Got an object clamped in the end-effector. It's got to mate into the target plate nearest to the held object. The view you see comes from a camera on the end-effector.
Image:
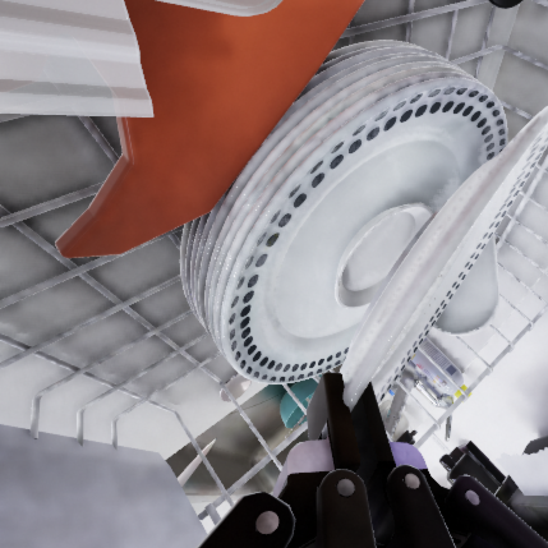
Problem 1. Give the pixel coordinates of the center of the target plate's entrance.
[392, 266]

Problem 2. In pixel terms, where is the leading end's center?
[408, 285]

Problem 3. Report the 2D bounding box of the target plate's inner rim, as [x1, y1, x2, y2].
[229, 90, 502, 381]

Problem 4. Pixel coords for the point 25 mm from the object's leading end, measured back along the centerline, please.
[437, 304]

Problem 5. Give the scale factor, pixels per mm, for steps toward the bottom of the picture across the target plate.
1.2

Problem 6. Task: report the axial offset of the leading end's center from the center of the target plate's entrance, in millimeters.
28.5 mm

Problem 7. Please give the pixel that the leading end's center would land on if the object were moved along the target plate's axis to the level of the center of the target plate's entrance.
[381, 260]

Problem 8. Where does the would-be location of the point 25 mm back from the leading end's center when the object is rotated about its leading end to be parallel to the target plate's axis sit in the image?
[432, 308]

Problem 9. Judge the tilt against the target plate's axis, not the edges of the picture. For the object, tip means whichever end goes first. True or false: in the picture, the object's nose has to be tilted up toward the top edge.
True

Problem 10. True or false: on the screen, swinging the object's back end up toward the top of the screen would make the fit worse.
True

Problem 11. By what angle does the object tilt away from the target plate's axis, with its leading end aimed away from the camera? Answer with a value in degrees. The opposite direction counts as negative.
-10

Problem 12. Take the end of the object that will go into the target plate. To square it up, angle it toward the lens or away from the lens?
Away from the lens

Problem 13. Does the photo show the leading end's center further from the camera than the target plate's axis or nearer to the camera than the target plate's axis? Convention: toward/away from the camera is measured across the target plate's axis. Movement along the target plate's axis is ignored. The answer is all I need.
Nearer
